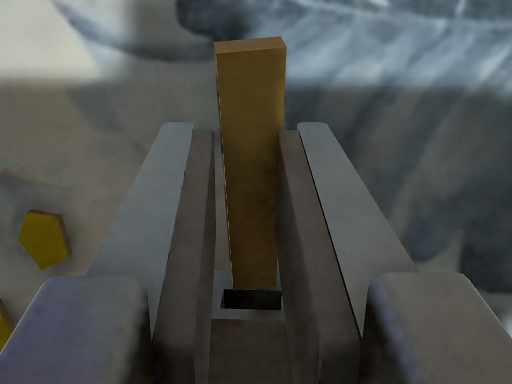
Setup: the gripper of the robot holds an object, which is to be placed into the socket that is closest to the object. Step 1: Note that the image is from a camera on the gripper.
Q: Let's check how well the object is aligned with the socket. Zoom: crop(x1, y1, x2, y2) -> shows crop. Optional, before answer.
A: crop(160, 150, 390, 380)
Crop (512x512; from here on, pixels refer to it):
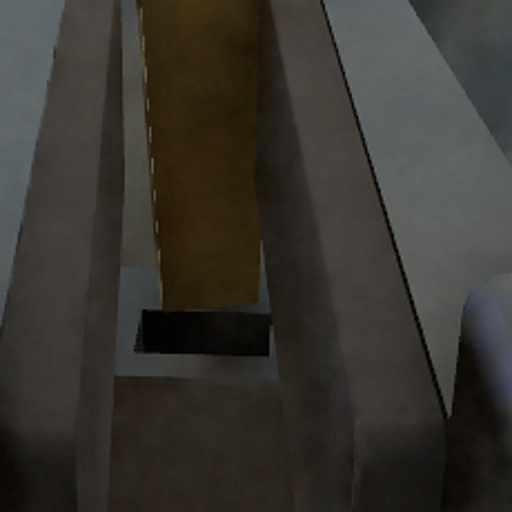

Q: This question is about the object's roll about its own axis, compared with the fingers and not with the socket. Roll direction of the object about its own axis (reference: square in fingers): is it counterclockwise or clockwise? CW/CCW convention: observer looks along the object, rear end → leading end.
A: Counterclockwise

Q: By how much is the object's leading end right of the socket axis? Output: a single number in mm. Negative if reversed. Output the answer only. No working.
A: 0.4

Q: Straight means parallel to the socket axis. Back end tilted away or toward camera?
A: toward

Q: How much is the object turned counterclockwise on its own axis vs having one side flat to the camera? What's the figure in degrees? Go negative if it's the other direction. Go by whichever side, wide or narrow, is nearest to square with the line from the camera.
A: 9.2

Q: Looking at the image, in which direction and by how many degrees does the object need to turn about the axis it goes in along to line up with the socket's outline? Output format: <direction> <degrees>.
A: clockwise 13.8

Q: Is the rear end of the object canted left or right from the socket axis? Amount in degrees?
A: 0.4° right

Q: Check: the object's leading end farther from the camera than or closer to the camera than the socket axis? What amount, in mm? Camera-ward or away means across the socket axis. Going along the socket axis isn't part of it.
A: 4.4 mm farther

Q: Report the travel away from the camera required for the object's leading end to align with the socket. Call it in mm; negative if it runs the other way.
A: -4.4
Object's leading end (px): (207, 293)
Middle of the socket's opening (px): (203, 332)
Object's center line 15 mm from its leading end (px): (206, 155)
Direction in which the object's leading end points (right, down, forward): [0.01, 0.78, 0.62]

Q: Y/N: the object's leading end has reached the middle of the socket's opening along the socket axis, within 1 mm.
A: Yes
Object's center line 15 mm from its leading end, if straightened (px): (203, 133)
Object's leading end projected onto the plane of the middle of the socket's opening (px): (207, 299)
